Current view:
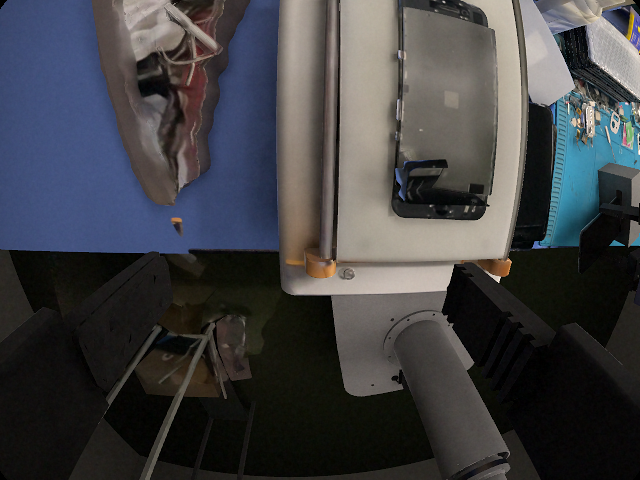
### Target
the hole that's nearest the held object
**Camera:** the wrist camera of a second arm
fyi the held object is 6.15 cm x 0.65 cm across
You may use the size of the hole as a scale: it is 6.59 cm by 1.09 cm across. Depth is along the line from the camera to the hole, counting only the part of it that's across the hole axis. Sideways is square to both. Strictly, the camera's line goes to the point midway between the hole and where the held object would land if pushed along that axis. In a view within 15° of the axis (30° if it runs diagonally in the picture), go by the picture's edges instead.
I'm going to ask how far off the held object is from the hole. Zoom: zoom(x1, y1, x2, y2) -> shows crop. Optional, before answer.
zoom(520, 160, 640, 280)
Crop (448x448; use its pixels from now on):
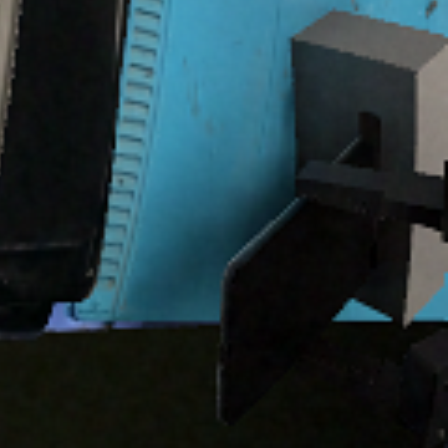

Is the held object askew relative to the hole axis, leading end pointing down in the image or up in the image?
Up

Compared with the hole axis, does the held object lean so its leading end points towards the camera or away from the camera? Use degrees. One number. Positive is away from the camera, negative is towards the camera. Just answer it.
5

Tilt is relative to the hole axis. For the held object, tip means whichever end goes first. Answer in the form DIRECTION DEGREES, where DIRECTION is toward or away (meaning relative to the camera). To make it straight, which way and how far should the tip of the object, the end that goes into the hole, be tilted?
toward 5
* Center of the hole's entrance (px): [369, 192]
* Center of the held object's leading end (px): [368, 205]
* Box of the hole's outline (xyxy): [356, 111, 380, 268]
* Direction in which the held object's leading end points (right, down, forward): [0.91, -0.42, -0.02]
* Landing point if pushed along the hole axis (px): [369, 204]
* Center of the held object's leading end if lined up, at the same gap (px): [367, 193]
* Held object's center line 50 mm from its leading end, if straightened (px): [309, 256]
